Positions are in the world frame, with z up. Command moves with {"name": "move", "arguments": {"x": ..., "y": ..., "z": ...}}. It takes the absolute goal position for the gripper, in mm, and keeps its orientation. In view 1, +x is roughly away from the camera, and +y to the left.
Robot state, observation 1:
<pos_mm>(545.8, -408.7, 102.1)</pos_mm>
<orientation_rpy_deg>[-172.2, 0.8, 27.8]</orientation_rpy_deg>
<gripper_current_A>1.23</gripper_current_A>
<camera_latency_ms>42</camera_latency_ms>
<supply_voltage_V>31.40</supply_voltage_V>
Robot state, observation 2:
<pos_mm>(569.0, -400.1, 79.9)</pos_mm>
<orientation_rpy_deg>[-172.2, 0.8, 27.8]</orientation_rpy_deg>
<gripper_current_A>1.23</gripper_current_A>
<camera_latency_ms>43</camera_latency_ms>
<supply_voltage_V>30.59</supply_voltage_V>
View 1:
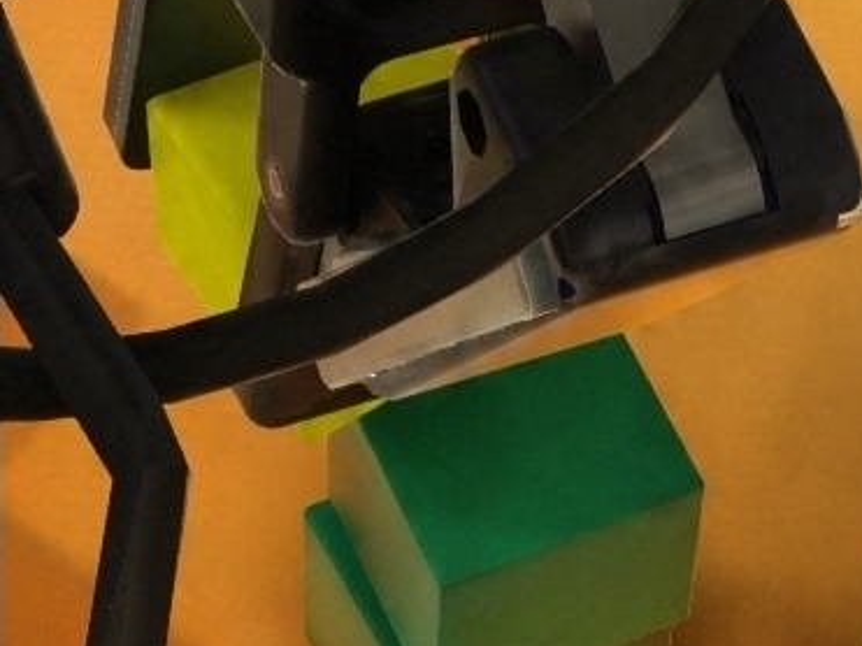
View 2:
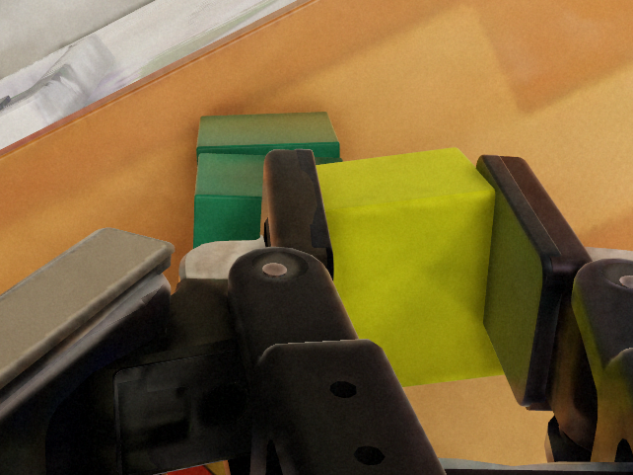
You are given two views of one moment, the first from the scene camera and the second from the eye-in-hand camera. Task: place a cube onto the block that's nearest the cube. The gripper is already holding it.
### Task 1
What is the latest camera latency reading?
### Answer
43 ms

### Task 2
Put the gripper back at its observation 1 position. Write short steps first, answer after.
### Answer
Now at (569.0, -400.1, 79.9)
Move by (-23.2, -8.6, 22.2)
x: 569.0 - 23.2 = 545.8
y: -400.1 - 8.6 = -408.7
z: 79.9 + 22.2 = 102.1
So: {"name": "move", "arguments": {"x": 545.8, "y": -408.7, "z": 102.1}}

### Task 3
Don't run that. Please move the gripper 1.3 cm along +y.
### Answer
{"name": "move", "arguments": {"x": 569.0, "y": -387.1, "z": 79.9}}
